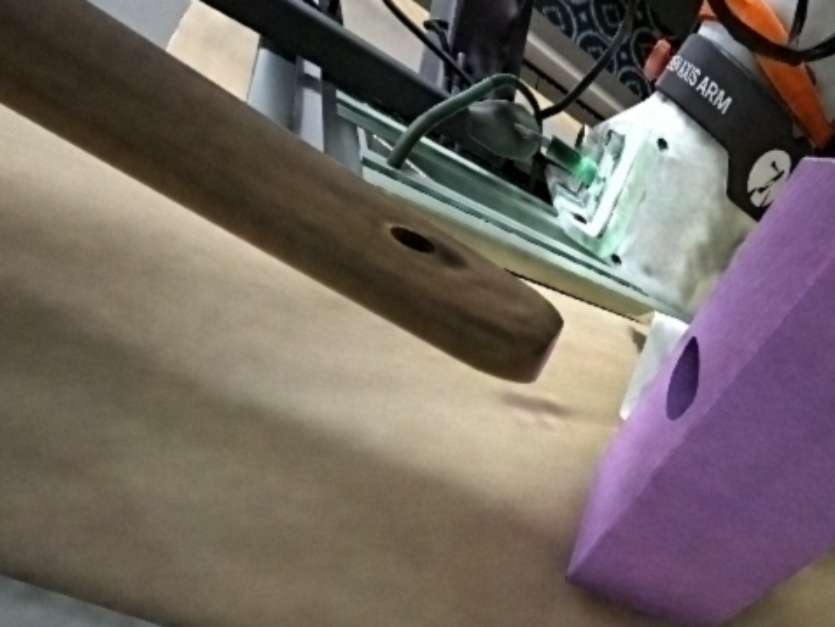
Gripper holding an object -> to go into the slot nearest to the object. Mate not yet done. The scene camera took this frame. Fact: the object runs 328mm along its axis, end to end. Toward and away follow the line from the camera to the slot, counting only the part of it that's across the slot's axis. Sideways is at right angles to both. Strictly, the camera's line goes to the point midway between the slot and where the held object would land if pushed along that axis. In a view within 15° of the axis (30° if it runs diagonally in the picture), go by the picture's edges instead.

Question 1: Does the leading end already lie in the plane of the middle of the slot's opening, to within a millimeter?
no
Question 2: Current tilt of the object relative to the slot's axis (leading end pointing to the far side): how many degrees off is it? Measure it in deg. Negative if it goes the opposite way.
1
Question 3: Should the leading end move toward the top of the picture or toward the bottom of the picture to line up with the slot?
up
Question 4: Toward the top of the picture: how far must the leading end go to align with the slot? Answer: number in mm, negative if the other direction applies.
9.1
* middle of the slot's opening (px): (682, 379)
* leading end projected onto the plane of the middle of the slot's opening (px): (660, 420)
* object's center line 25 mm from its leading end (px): (402, 268)
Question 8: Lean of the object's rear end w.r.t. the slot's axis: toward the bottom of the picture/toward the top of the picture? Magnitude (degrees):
1° up
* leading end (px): (548, 356)
